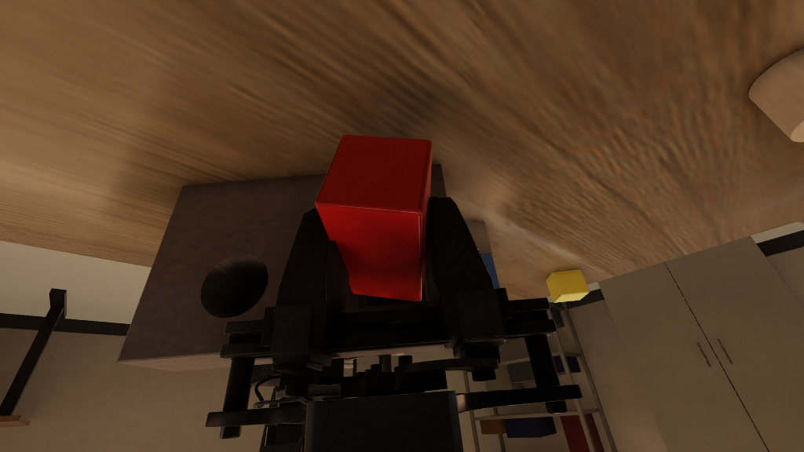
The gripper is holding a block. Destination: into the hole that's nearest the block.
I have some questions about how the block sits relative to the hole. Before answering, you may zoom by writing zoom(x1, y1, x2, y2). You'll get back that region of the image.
zoom(300, 150, 530, 380)
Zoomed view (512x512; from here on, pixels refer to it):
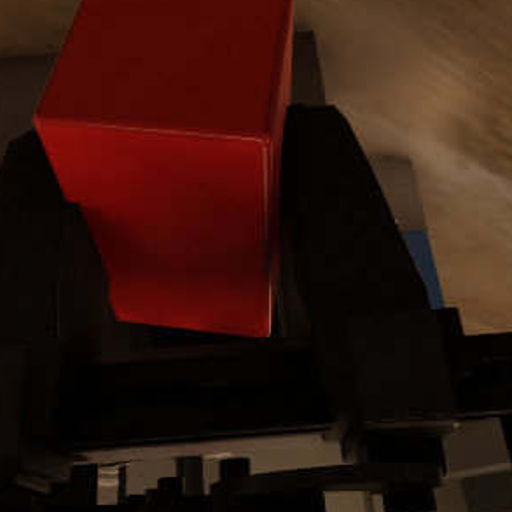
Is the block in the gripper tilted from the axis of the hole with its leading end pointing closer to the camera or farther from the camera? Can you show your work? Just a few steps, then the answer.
If it were straight, the block would be seen about 24° from end-on
It's seen about 29° from end-on
Its back end leans 29 - 24 = 5° farther from the camera, so its leading end points closer to the camera
Answer: closer
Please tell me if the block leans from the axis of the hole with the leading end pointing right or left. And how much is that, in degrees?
1 degree left
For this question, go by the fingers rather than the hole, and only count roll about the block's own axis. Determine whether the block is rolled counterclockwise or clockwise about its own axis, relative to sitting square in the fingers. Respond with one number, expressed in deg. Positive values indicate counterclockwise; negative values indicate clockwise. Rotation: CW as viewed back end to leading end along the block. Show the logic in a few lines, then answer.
Across its leading end, its midline runs from [132, 253] to [278, 269]
Square in the fingers, that would run from [130, 267] to [278, 255]
So it's rolled about 12° clockwise
Answer: -12
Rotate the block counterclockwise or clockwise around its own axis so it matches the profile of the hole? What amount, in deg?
12 degrees counterclockwise
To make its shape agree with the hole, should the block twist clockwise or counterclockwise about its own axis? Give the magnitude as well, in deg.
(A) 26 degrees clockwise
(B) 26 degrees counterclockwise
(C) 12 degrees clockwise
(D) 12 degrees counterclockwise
D
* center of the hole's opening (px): [205, 270]
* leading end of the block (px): [204, 261]
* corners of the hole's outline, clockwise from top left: [131, 210], [272, 198], [287, 338], [130, 350]
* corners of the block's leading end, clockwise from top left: [148, 192], [285, 206], [269, 341], [114, 322]
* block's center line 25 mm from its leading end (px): [193, 193]
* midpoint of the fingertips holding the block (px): [184, 145]
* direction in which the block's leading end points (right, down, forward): [0.05, 0.59, 0.81]
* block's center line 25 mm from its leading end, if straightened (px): [193, 204]
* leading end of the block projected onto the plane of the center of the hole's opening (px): [206, 272]
